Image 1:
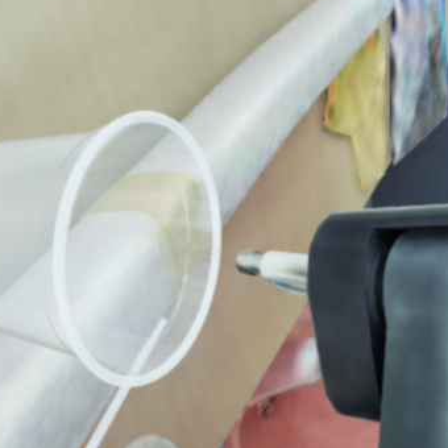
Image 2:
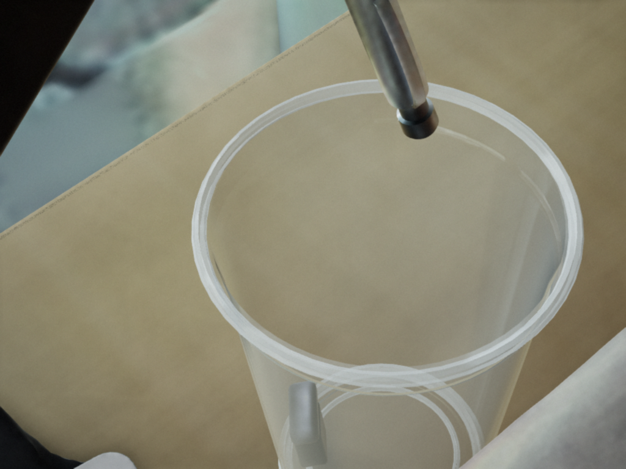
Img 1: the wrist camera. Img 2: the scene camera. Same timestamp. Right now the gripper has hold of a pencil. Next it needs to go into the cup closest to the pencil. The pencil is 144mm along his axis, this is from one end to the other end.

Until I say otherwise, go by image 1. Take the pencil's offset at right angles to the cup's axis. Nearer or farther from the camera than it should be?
farther
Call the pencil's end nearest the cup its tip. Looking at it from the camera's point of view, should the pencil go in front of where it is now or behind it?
front
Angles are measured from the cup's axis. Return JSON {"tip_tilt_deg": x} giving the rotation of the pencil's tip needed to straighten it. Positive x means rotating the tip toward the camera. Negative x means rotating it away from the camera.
{"tip_tilt_deg": 16}
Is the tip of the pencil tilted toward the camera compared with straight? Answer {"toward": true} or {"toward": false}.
{"toward": false}
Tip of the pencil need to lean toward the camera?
Yes
